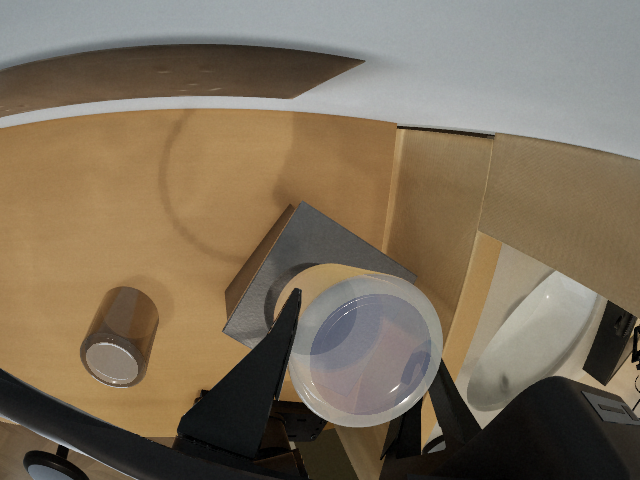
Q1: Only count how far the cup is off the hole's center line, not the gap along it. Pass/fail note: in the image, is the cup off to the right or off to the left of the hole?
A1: Off to the right
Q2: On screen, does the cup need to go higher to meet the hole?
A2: No
